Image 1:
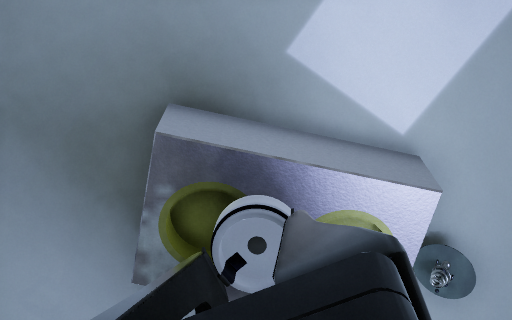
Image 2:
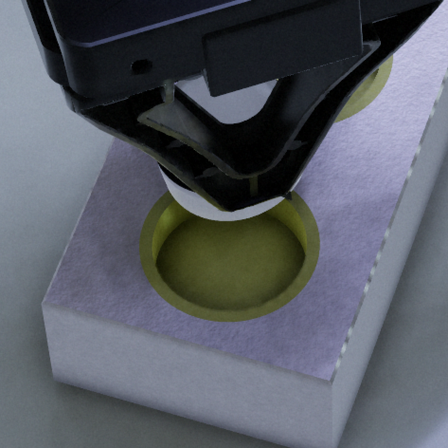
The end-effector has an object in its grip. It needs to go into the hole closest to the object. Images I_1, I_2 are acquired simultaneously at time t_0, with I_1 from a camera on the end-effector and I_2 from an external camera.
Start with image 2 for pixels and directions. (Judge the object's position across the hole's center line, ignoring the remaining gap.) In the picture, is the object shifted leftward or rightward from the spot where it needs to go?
It's shifted rightward.
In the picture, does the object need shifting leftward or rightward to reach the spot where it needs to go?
It needs shifting leftward.
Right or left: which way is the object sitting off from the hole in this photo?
right
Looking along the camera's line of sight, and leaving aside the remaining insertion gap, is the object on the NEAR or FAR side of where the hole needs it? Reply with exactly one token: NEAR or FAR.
FAR
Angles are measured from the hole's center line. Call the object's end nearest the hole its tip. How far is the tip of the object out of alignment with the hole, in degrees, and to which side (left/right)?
10.6 degrees, right
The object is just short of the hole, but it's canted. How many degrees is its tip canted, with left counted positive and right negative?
-10.6°
